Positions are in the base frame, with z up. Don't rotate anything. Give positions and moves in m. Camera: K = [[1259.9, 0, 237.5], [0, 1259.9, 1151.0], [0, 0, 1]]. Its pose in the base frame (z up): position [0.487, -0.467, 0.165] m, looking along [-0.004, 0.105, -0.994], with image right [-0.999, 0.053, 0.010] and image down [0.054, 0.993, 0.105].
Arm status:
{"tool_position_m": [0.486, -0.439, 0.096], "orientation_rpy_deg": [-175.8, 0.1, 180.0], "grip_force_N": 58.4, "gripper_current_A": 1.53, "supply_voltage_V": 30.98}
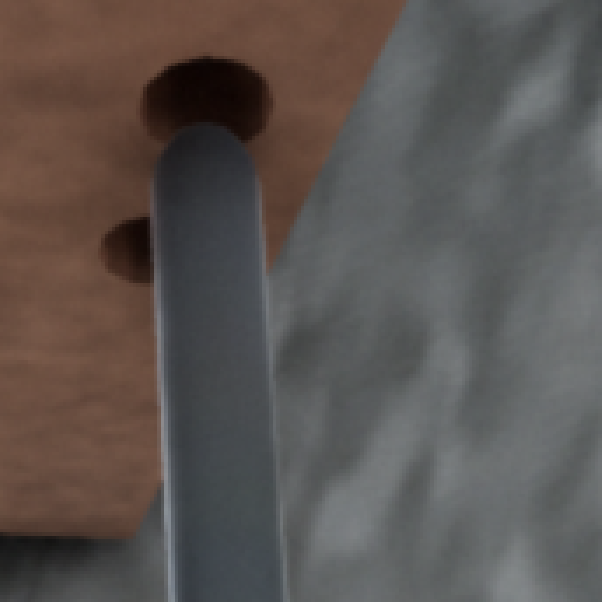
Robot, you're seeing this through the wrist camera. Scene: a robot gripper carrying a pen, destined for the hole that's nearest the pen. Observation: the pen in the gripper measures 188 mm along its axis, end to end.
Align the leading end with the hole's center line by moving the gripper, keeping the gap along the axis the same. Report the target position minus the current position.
[0.000, 0.000, 0.003]
